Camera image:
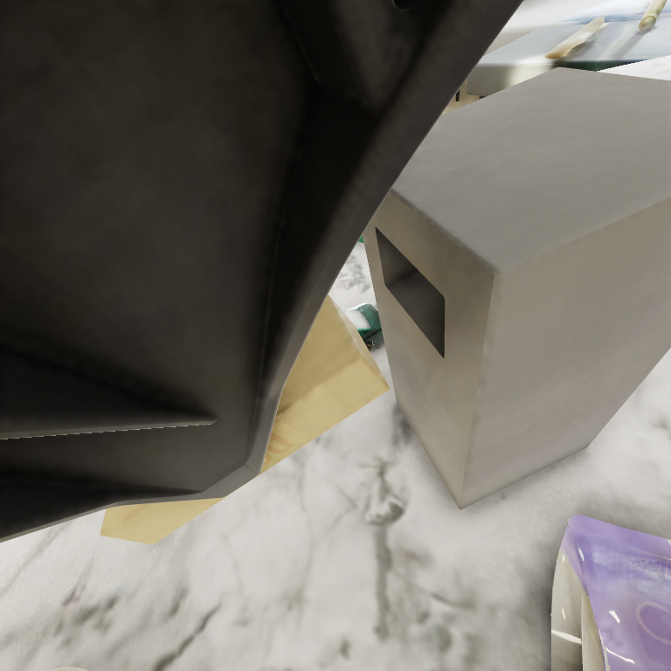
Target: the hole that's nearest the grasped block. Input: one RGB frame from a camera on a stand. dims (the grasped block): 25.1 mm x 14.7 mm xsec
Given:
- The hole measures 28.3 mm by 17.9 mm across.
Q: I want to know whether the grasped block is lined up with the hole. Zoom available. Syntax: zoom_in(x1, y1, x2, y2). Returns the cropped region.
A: zoom_in(270, 190, 520, 440)
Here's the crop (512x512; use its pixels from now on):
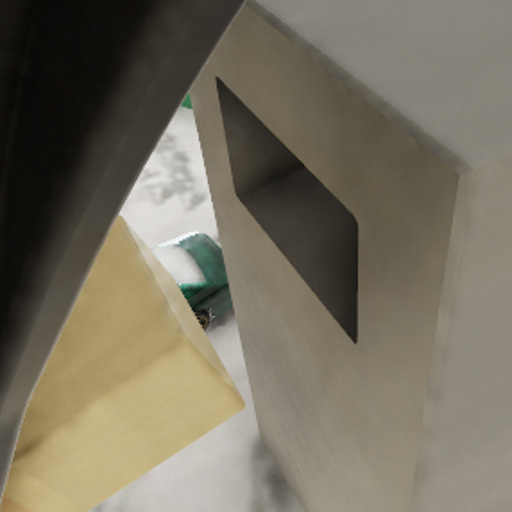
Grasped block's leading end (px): (180, 303)
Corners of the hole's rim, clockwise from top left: (214, 73), (358, 220), (357, 347), (235, 194)
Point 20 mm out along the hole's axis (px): (110, 280)
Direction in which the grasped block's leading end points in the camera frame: [0.81, -0.57, -0.15]
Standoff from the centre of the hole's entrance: 13.3 mm
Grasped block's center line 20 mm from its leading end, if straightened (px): (23, 373)
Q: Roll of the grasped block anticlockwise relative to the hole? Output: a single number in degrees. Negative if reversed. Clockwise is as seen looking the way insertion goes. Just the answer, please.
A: 6
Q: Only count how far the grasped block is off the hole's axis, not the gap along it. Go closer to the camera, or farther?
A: Closer.
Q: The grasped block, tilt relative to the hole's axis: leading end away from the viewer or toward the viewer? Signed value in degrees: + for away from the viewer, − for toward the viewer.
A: -12
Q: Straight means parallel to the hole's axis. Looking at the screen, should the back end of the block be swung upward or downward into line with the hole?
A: upward
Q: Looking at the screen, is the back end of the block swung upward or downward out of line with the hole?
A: downward
